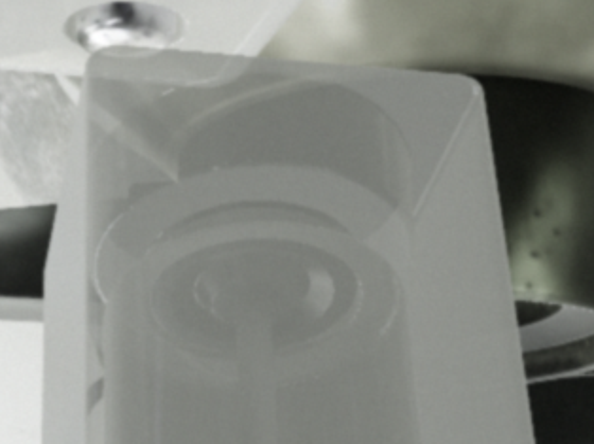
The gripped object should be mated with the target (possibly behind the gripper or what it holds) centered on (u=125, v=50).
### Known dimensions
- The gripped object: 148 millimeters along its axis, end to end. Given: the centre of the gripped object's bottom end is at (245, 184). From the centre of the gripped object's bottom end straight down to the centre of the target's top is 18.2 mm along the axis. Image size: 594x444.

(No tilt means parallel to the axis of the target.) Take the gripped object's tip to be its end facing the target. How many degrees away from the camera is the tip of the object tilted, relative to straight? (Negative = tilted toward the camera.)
21°
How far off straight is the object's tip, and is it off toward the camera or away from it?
21°, away from the camera
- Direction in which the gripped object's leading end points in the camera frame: [0.03, -0.88, 0.47]
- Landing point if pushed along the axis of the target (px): (246, 48)
